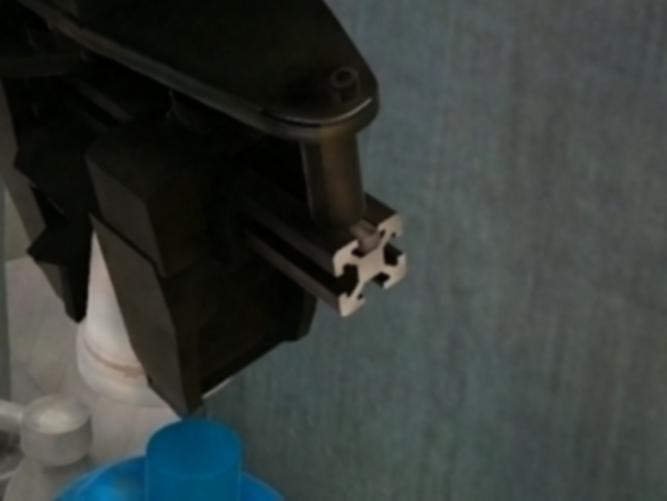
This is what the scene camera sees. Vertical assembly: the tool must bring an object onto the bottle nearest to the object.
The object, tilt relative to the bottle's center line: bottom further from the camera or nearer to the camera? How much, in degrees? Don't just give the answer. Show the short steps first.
Bottom at (159, 359)
10 mm back along its center line: (158, 306)
If it were straight, that would be at (160, 304)
The difference has a component of 2.1 px nearer to the camera
At about 3.43 px/mm, that's 2.1 / 3.43 = 0.6 mm
Its rear end leans asin(0.6 / 10) = 3° that way, so its bottom points further from the camera
Final answer: 3 deg further

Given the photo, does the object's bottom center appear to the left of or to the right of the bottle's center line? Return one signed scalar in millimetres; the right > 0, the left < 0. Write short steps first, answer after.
Bottom at (159, 359), bottle at (193, 446)
Gap along the axis ≈ 16.1 mm
Pushed straight on, it lands at (157, 442)
Its miss has a component of 36.6 px to the left
Scale that way ≈ 6.23 px/mm
Offset = 36.6 / 6.23 = 5.9 mm
Final answer: -5.9

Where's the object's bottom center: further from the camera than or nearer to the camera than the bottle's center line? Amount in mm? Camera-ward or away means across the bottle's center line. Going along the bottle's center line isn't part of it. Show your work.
Bottom at (159, 359), bottle at (193, 446)
Gap along the axis ≈ 16.1 mm
Pushed straight on, it lands at (157, 442)
Its miss has a component of 3.8 px further from the camera
Scale that way ≈ 3.81 px/mm
Offset = 3.8 / 3.81 = 1.0 mm
Final answer: 1.0 mm further

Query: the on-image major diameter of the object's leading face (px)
161

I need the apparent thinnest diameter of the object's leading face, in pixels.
97

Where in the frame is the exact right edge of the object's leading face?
(238, 358)

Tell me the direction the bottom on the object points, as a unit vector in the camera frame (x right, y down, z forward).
[-0.07, 0.87, 0.49]

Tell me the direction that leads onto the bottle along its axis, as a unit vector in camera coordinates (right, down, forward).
[-0.09, 0.90, 0.43]

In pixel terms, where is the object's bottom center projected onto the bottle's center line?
(196, 363)
